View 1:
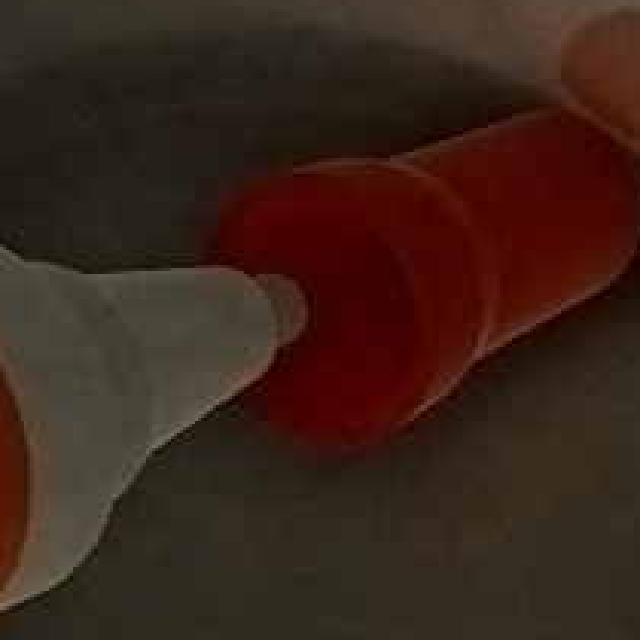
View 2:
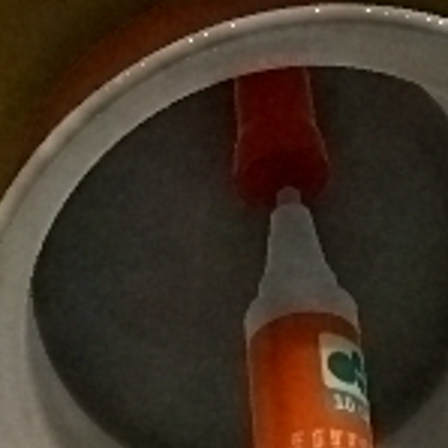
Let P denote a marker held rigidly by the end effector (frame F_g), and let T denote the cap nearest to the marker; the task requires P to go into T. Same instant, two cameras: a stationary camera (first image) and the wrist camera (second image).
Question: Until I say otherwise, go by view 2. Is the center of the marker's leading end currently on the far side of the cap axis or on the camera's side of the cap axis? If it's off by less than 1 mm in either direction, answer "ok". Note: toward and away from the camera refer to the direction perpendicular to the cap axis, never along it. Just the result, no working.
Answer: Camera's side

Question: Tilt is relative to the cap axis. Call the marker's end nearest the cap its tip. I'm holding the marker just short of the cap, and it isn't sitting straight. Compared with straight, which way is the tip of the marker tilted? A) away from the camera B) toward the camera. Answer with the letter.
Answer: A

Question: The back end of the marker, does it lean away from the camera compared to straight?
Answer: No
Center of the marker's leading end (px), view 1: (285,305)
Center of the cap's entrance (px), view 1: (315,311)
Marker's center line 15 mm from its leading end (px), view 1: (104,368)
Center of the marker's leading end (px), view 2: (287,192)
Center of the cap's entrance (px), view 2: (281,178)
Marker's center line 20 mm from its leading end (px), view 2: (297,291)
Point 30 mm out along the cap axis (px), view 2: (298,335)
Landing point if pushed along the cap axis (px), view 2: (285,169)
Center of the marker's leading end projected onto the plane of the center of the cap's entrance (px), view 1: (332,284)

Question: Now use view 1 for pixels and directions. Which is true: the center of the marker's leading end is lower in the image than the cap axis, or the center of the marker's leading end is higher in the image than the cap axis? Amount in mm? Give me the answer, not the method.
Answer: 0.9 mm higher

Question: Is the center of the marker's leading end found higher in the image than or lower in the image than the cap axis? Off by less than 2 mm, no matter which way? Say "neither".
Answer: neither
